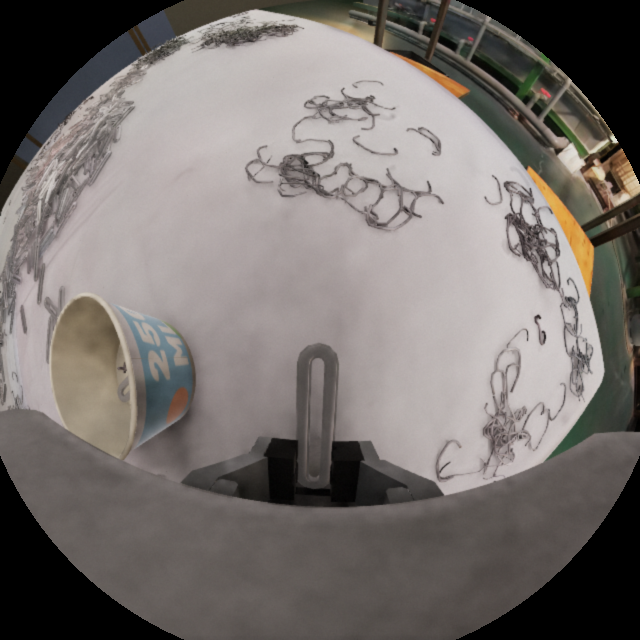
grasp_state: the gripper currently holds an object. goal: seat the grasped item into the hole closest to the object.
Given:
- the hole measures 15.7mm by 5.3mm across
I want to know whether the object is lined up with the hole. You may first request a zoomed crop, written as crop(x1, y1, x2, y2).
crop(220, 350, 400, 530)
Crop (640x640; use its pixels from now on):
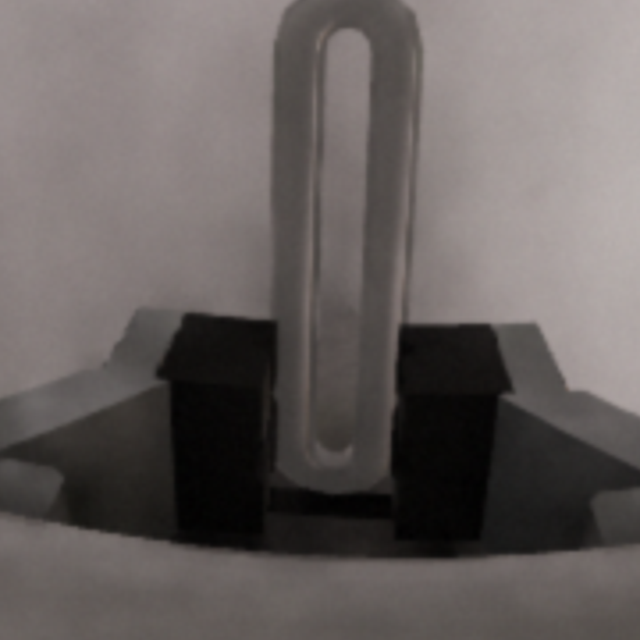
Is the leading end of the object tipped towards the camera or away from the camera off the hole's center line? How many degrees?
6° away
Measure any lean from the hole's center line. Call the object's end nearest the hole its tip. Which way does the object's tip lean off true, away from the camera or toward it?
Away
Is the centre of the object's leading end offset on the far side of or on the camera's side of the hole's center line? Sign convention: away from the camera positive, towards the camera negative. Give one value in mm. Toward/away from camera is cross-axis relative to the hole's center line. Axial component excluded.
2.7
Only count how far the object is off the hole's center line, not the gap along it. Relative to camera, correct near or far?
Near
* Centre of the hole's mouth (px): (330, 504)
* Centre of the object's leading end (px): (332, 488)
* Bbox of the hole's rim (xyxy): [257, 486, 401, 520]
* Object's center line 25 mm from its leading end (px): (339, 310)
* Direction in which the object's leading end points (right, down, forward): [-0.04, 1.00, 0.01]
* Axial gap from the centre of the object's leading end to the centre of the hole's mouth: 0.4 mm
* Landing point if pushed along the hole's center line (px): (332, 491)
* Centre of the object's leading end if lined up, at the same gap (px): (330, 501)
